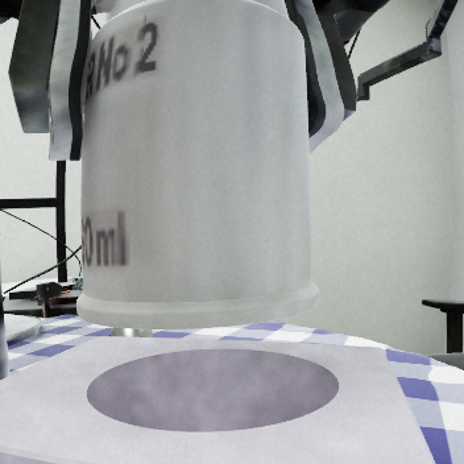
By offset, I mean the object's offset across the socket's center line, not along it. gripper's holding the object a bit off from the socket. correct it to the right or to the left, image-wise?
to the right

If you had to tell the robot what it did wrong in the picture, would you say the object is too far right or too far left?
I'd say it's too far left.

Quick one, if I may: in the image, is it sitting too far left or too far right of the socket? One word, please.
left

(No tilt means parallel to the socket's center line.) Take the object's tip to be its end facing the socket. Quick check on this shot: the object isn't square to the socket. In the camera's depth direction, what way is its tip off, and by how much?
Away from the camera, 3.4°

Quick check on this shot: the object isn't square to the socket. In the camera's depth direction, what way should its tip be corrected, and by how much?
Toward the camera, 3.4°

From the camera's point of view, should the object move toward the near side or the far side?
Toward the near side.
